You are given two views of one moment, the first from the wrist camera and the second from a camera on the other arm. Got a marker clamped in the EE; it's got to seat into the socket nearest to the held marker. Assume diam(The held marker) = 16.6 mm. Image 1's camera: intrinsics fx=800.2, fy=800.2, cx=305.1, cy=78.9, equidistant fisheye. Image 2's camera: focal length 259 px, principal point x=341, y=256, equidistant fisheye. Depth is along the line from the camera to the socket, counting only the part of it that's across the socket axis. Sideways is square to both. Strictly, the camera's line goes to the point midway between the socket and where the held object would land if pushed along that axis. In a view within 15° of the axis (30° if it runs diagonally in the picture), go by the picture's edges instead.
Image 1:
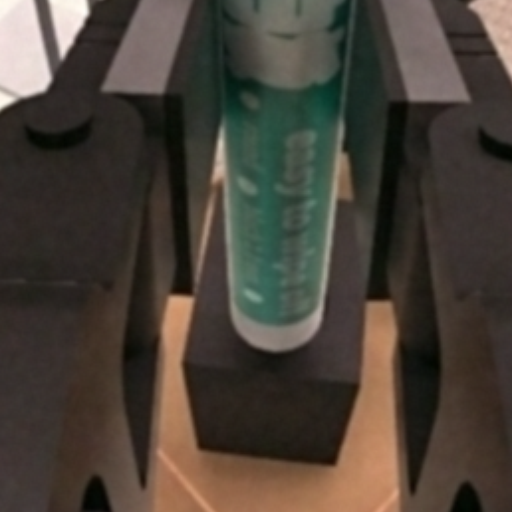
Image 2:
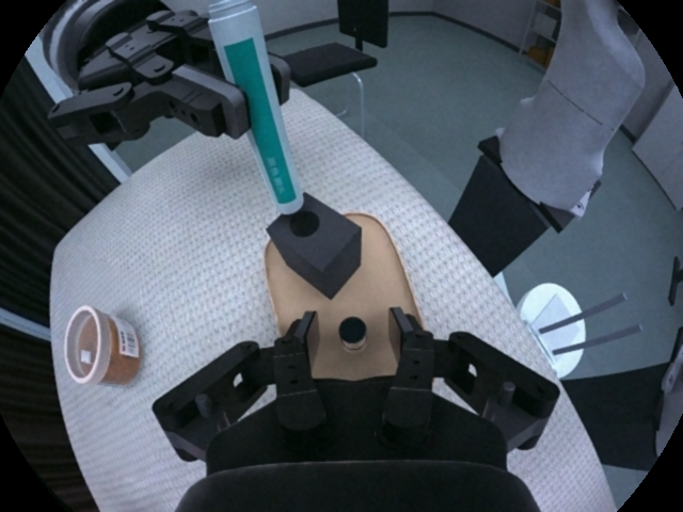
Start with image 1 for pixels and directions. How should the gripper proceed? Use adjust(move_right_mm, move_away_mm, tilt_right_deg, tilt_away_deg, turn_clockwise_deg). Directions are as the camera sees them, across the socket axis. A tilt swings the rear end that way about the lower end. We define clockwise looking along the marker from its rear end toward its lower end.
adjust(1.2, 9.4, 1, -1, 0)
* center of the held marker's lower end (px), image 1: x=276, y=311
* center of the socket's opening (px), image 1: x=283, y=300
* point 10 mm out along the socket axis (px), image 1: x=285, y=275
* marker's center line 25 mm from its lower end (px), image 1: x=278, y=236
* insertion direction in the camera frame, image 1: [-0.06, 0.70, 0.71]
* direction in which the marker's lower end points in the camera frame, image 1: [-0.04, 0.71, 0.70]
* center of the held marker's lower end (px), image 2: x=289, y=202
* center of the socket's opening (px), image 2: x=304, y=223
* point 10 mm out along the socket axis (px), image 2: x=301, y=213
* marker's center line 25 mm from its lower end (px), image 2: x=278, y=171
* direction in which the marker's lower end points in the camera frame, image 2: [0.04, 0.44, 0.90]
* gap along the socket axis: 12.3 mm
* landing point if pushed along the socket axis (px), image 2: x=293, y=215
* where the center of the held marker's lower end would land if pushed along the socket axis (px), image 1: x=275, y=340
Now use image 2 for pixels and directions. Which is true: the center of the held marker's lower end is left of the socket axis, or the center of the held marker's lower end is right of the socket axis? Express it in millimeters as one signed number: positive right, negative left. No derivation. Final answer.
-4.2
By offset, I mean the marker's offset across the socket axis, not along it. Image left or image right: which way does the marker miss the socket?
Image left
